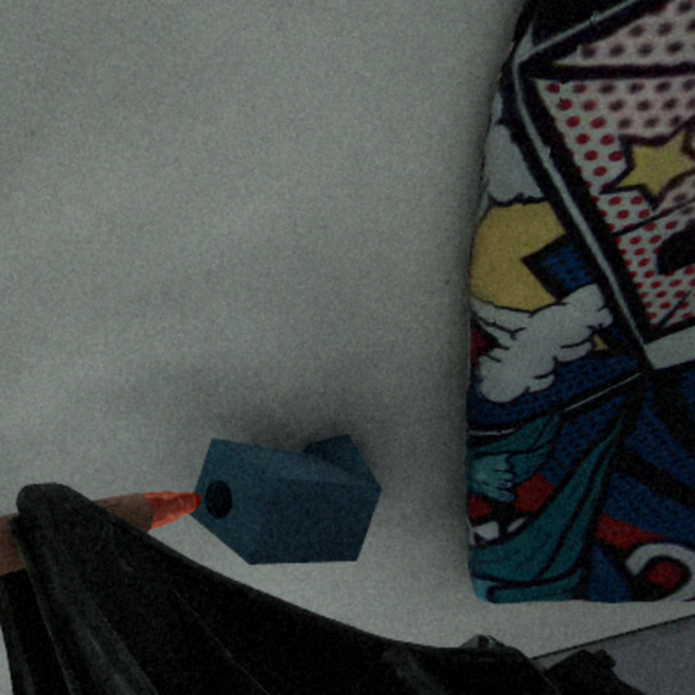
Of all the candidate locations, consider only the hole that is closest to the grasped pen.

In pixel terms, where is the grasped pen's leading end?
(200, 499)

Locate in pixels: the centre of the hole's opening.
(218, 499)

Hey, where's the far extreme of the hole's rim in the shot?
(204, 498)

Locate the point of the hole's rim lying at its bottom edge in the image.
(218, 519)

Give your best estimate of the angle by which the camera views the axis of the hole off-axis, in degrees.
43

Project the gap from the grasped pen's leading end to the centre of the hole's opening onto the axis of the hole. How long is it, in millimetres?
7.9 mm

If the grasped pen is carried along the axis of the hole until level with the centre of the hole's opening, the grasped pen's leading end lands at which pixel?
(218, 500)

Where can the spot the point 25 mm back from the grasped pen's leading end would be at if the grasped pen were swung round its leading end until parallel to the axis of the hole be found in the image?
(137, 494)

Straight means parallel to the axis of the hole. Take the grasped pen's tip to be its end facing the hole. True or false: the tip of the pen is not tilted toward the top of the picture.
False

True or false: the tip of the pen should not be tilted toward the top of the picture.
True

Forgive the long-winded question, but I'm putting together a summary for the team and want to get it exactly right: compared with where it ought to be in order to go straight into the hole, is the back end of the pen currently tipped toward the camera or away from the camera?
Toward

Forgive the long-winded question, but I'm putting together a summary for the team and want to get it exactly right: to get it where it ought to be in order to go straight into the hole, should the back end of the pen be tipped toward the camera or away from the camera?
Away

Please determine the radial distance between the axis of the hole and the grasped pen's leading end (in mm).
0.3
